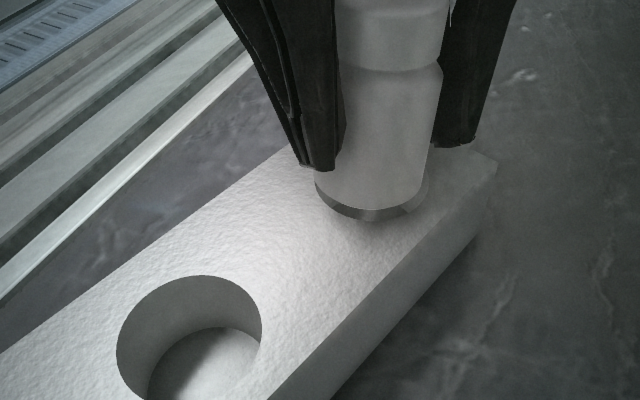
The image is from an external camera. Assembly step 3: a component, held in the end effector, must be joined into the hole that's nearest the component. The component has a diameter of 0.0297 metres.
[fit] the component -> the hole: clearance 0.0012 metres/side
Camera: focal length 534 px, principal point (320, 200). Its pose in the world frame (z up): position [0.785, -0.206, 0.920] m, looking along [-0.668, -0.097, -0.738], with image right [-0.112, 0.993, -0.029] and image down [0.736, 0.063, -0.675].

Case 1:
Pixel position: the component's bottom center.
(366, 178)

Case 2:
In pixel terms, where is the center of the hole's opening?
(371, 177)

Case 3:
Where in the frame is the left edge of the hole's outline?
(314, 174)

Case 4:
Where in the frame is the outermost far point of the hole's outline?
(373, 139)

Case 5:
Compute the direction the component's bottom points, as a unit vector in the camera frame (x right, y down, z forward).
[-0.04, 0.76, 0.65]

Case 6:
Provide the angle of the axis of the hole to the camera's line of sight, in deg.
45 degrees

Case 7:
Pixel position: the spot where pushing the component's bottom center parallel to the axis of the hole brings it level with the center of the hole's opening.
(366, 184)

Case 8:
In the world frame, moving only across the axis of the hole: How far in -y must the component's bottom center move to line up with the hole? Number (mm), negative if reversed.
-1

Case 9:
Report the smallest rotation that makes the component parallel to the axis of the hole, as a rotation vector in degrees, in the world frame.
[3, 8, 0]

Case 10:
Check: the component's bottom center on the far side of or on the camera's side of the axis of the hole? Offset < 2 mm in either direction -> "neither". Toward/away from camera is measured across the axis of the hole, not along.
Camera's side

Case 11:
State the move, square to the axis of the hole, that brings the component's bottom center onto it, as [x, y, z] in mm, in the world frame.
[-2.6, 1.3, 0.0]

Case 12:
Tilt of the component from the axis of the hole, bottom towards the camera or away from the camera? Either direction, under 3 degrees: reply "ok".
Towards

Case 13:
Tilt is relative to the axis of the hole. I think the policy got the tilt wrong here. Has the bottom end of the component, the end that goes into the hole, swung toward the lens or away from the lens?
toward

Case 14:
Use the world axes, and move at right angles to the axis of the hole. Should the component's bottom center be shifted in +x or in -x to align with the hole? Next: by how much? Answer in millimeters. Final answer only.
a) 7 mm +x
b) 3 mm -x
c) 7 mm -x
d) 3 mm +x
b

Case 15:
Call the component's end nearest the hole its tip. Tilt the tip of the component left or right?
Right

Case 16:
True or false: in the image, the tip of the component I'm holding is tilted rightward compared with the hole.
False

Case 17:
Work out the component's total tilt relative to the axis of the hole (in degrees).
8 degrees
